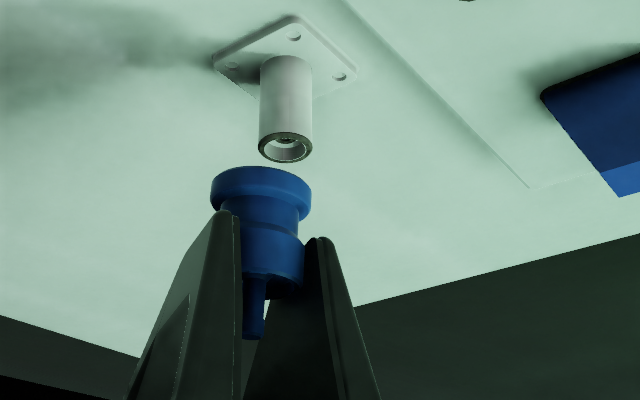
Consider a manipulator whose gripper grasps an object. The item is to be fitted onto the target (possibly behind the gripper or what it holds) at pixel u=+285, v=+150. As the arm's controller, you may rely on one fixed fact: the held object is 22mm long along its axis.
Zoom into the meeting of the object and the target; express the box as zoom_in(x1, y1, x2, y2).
zoom_in(160, 60, 490, 390)
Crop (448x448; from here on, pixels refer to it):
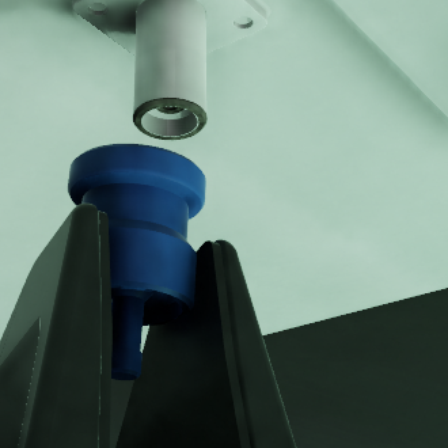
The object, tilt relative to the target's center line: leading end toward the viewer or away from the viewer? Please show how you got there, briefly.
If it were straight, the object would be seen about 61° from end-on
It's seen about 65° from end-on
Its tail end leans 65 - 61 = 4° away from the viewer, so its leading end points toward the viewer
Answer: Toward
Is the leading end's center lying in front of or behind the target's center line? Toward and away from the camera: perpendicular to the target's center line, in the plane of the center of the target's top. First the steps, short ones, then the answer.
Leading end at [138, 172], target at [169, 122]
Gap along the axis ≈ 8.1 mm
Pushed straight on, it lands at [140, 108]
Its miss has a component of 13.3 px toward the viewer
Scale that way ≈ 4.84 px/mm
Offset = 13.3 / 4.84 = 2.7 mm
Answer: In front
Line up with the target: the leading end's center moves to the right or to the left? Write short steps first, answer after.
Leading end at [138, 172], target at [169, 122]
Gap along the axis ≈ 8.1 mm
Pushed straight on, it lands at [140, 108]
Its miss has a component of 30.0 px to the left
Scale that way ≈ 8.99 px/mm
Offset = 30.0 / 8.99 = 3.3 mm
Answer: Right
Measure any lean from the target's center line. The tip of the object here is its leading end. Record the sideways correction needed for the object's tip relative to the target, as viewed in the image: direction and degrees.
Left, 3°
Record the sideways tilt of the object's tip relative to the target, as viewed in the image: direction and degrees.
Right, 3°
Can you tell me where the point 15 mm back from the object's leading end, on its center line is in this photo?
[127, 306]
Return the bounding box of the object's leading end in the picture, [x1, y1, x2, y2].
[70, 140, 206, 200]
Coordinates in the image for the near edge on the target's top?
[170, 101]
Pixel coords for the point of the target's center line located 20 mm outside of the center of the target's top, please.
[168, 286]
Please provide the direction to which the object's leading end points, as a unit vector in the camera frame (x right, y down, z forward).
[0.04, -0.91, 0.42]
